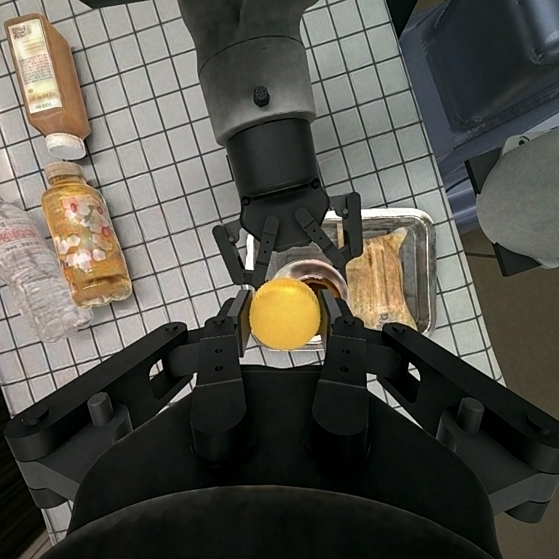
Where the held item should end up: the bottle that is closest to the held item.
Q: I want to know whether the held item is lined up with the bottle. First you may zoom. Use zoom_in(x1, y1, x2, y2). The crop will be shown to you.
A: zoom_in(210, 230, 400, 420)
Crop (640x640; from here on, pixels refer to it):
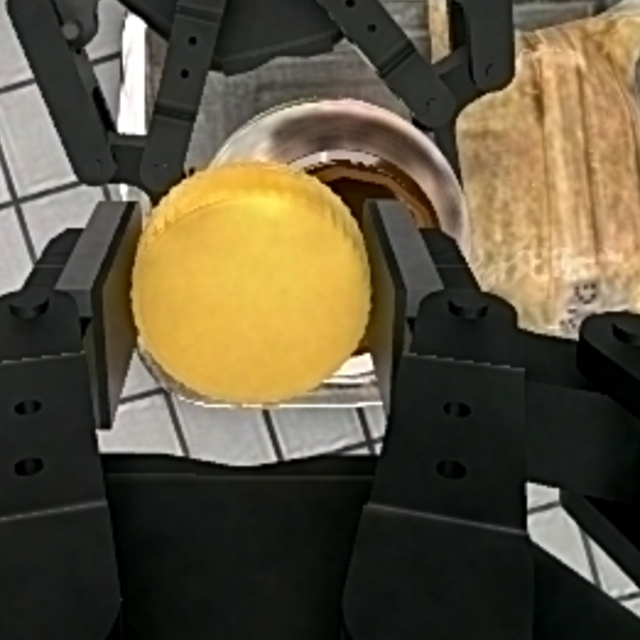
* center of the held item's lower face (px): [251, 267]
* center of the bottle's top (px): [348, 263]
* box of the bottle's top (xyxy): [254, 169, 442, 356]
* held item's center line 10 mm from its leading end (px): [250, 294]
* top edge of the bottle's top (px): [348, 168]
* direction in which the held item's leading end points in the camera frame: [0.03, -0.34, 0.94]
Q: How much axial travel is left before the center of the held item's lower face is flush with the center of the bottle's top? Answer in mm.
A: Can't tell exactly when looking along the axis: roughly 3 to 21 mm. A side view would settle it.
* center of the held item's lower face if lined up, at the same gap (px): [352, 268]
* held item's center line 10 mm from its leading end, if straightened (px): [251, 276]
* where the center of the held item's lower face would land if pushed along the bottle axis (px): [251, 262]
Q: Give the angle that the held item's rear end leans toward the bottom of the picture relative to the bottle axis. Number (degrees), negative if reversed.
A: 18
